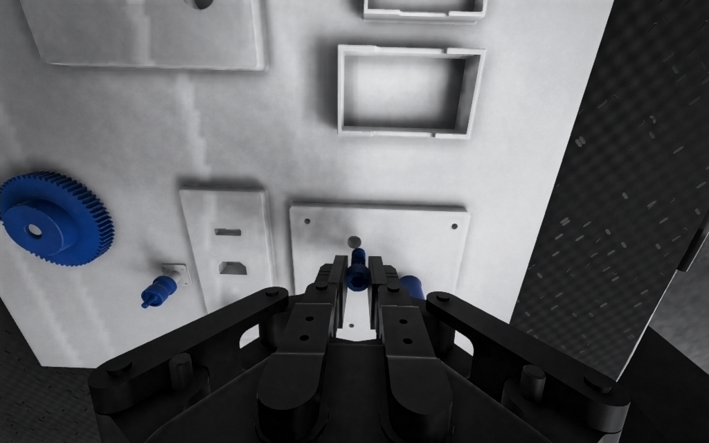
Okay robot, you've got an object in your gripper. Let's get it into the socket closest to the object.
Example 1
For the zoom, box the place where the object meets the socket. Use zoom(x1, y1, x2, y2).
zoom(320, 210, 420, 310)
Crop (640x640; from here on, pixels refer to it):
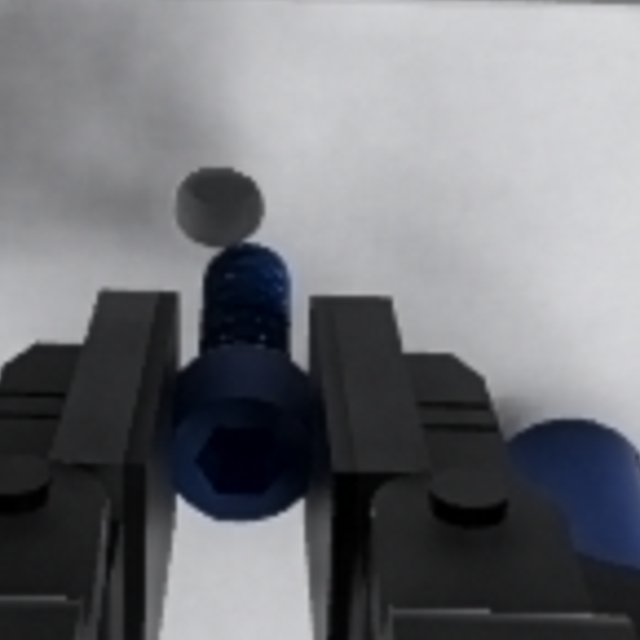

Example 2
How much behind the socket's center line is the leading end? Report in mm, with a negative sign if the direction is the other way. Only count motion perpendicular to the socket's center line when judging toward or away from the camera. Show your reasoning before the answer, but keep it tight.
Leading end at (246, 279), socket at (218, 208)
Gap along the axis ≈ 9.0 mm
Pushed straight in, it lands at (247, 232)
Its miss has a component of 23.4 px away from the viewer
Scale that way ≈ 8.81 px/mm
Offset = 23.4 / 8.81 = 2.7 mm
Answer: 2.7

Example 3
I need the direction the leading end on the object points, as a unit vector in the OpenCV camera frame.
[0.03, -0.43, 0.90]

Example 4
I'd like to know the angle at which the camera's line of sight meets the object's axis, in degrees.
32

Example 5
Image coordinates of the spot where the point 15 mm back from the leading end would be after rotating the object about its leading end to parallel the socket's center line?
(245, 366)
